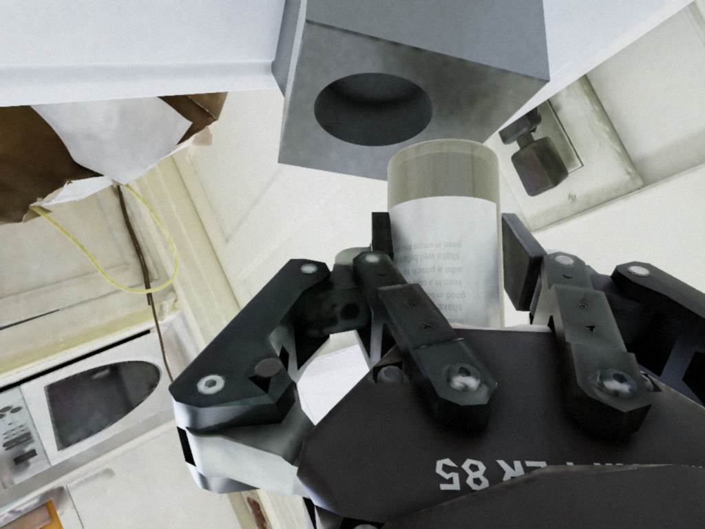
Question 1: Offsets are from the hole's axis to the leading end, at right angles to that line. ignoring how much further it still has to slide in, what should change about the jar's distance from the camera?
make it closer
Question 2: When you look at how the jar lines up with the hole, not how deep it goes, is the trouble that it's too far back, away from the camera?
Yes
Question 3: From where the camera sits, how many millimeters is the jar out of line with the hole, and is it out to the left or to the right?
27.1 mm, to the right
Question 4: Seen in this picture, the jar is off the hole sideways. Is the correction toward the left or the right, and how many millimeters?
Toward the left, 27.1 mm
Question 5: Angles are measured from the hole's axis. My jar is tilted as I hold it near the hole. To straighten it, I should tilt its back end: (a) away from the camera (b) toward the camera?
b
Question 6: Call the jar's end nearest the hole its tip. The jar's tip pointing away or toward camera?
toward
